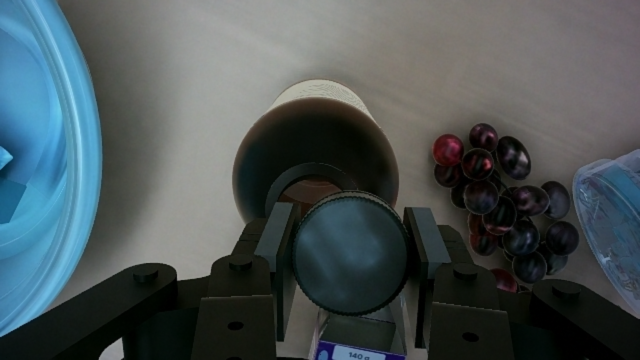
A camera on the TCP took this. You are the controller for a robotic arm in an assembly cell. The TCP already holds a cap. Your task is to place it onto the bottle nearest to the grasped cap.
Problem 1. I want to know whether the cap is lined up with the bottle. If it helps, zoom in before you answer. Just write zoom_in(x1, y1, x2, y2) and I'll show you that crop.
zoom_in(250, 70, 520, 340)
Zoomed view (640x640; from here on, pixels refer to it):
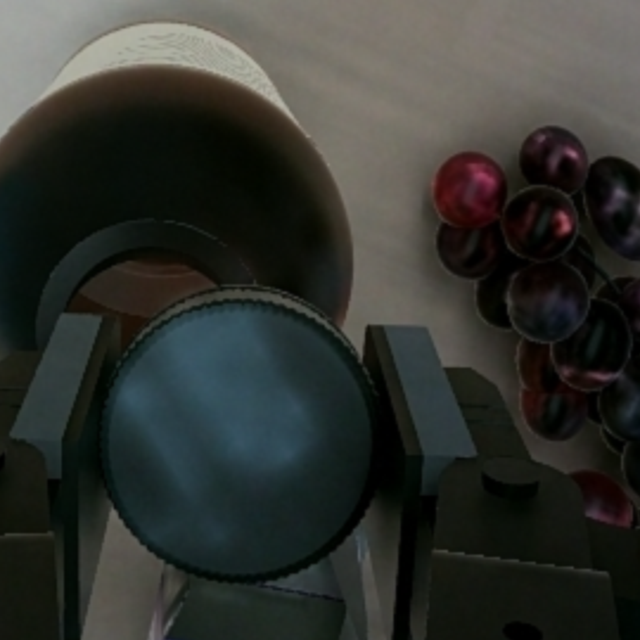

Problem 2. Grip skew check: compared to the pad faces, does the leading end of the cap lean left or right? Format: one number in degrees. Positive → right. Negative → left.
+0.2
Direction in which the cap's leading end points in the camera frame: [0.06, -0.04, 1.00]
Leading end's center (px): (239, 417)

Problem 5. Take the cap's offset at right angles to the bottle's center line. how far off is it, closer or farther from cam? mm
farther, 0.7 mm
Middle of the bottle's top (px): (151, 333)

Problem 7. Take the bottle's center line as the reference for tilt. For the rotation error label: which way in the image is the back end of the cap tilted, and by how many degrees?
Left, 2.4°

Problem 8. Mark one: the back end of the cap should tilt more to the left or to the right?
right
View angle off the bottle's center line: 17.7 degrees
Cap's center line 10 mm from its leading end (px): (239, 431)
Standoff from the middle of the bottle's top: 30.9 mm
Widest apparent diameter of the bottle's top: 232 px
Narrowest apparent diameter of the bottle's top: 219 px

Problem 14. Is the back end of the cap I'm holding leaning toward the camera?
Yes.

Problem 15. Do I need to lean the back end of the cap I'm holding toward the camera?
No.
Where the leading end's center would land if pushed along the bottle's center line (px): (229, 335)
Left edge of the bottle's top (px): (35, 337)
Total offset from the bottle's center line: 10.8 mm
